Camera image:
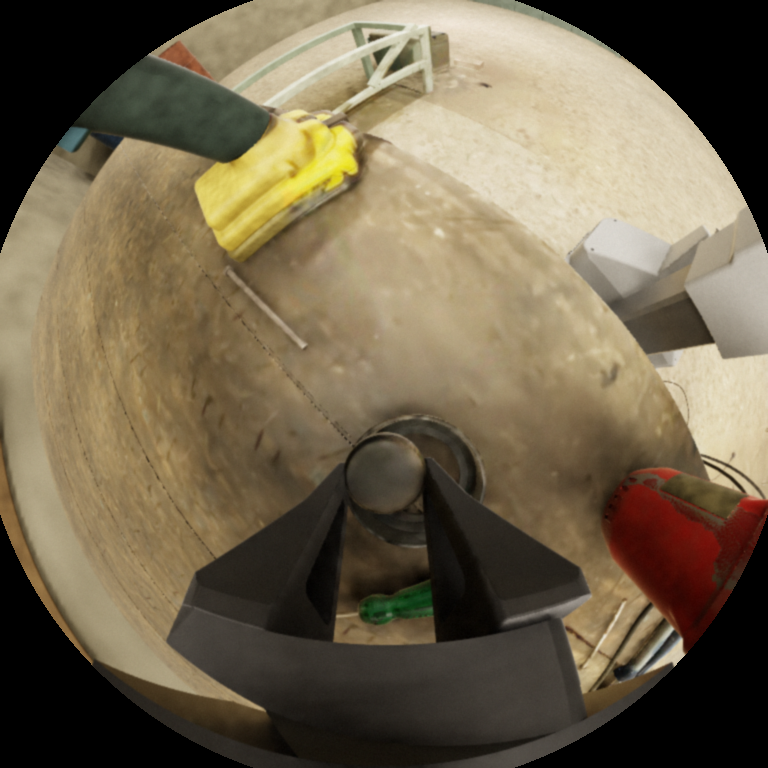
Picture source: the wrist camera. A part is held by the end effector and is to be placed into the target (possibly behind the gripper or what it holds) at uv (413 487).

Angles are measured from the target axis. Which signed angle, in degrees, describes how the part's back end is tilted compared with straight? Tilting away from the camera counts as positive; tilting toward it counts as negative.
-4°
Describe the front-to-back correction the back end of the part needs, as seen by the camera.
Leaning away from the camera
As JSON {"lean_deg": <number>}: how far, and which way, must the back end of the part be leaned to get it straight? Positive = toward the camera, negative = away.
{"lean_deg": -4}
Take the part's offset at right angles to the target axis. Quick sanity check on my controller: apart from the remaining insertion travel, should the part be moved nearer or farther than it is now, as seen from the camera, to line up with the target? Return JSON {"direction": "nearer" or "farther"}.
{"direction": "farther"}
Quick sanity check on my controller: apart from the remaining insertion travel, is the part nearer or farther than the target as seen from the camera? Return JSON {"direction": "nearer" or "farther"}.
{"direction": "nearer"}
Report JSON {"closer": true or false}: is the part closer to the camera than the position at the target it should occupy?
{"closer": true}
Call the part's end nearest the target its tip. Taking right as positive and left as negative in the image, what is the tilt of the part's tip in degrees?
-9°
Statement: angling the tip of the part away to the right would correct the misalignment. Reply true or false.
true
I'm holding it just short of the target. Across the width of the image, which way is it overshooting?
To the left.
